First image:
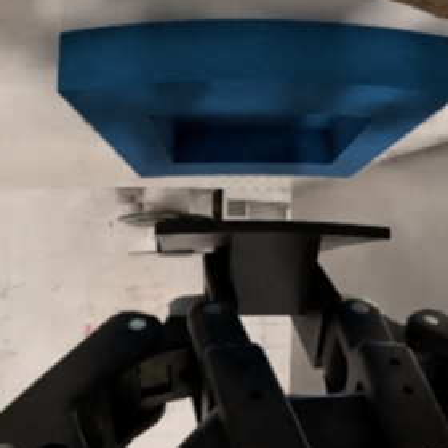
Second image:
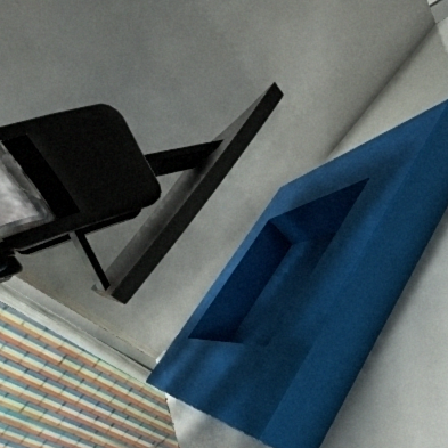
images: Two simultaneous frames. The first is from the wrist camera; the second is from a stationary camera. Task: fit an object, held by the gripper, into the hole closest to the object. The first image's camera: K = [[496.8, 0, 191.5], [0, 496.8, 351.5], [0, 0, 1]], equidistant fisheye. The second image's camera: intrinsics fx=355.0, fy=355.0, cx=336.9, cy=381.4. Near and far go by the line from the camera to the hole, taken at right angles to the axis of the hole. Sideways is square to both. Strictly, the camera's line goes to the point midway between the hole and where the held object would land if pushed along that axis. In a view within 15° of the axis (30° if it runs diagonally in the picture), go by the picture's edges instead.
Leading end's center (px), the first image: [257, 230]
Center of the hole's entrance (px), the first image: [257, 142]
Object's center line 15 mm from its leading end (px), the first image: [258, 275]
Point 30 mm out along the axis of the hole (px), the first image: [258, 223]
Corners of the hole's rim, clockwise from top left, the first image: [148, 115], [375, 117], [330, 164], [173, 164]
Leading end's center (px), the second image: [179, 215]
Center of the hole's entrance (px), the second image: [268, 266]
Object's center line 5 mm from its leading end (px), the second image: [164, 202]
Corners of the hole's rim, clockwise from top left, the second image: [268, 219], [370, 176], [266, 346], [187, 337]
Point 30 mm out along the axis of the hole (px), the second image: [202, 203]
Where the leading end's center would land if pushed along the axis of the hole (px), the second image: [257, 285]
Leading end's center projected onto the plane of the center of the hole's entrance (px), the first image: [255, 135]

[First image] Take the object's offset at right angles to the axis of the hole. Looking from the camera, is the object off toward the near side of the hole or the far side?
Near side

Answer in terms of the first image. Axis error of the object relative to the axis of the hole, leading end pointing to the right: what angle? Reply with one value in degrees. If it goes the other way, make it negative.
0.0

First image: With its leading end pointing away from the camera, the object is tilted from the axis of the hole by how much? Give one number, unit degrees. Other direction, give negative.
1.0

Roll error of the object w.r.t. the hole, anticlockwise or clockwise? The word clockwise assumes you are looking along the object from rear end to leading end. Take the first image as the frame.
Clockwise

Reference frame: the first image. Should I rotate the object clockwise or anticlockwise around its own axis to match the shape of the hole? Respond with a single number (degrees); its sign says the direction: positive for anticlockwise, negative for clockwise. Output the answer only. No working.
6.3
